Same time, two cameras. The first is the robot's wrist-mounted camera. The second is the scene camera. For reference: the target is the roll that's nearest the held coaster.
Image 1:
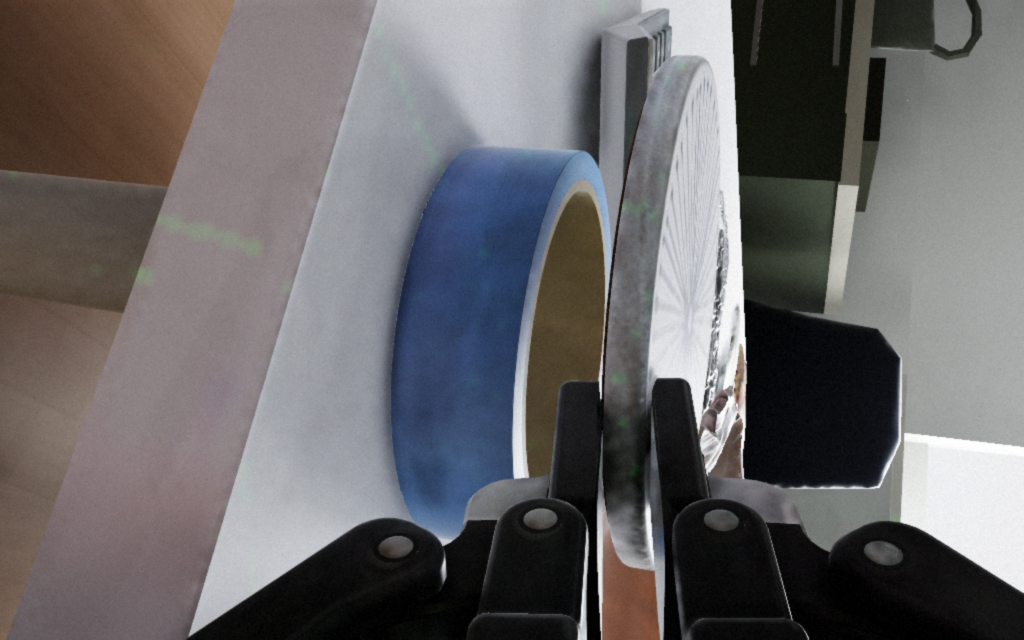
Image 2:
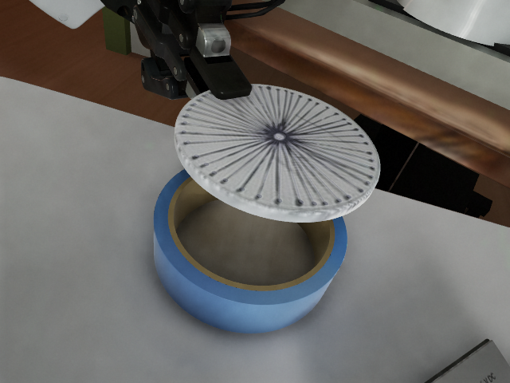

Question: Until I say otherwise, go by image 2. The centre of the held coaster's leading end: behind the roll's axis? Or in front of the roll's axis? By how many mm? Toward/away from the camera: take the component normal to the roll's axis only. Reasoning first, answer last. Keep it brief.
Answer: Image 2: leading end at [277, 147], roll at [254, 216]
Image 1: leading end at [652, 312], roll at [570, 352]
Let g be the gap along the axis, d the offset away from image 2's camera, and s the offset to the right in image 2
s ≈ 2.0 mm
In image 2 it looks 36.8 mm out along the axis: 0.68 g + 0.73 d - 0.01 s = 36.8
In image 1 it looks 15.9 mm out along the axis: 0.97 g - 0.21 d + 0.06 s = 15.9
Solving: g = 22.6 mm, d = 29.4 mm
Final answer: 29.4 mm behind
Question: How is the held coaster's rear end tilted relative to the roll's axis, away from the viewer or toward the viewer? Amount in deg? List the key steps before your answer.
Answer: If it were straight, the held coaster would be seen about 54° from end-on
It's seen about 54° from end-on
Its rear end leans 54 - 54 = 0°
Final answer: 0°
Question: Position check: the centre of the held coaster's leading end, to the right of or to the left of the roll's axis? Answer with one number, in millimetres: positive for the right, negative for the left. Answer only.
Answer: 2.0
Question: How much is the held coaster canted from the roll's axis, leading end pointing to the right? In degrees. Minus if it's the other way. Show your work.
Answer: Leading end at [277, 147]
10 mm back along its center line: [281, 131]
If it were straight, that would be at [281, 132]
The difference has a component of 0.1 px to the right
At about 2.03 px/mm, that's 0.1 / 2.03 = 0.0 mm
Its rear end leans asin(0.0 / 10) = 0° that way
Final answer: 0
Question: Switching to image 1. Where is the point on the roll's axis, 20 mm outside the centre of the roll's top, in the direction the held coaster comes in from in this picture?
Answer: [653, 361]
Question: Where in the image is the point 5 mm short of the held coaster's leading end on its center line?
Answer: [676, 314]
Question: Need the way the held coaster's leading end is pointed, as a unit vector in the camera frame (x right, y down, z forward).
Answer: [-0.95, -0.09, 0.29]
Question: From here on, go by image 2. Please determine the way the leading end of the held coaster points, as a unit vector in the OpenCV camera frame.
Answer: [-0.19, 0.71, 0.68]
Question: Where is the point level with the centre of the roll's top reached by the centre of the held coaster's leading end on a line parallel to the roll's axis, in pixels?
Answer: [268, 180]
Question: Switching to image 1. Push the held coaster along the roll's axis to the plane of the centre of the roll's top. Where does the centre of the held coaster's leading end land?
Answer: [547, 302]
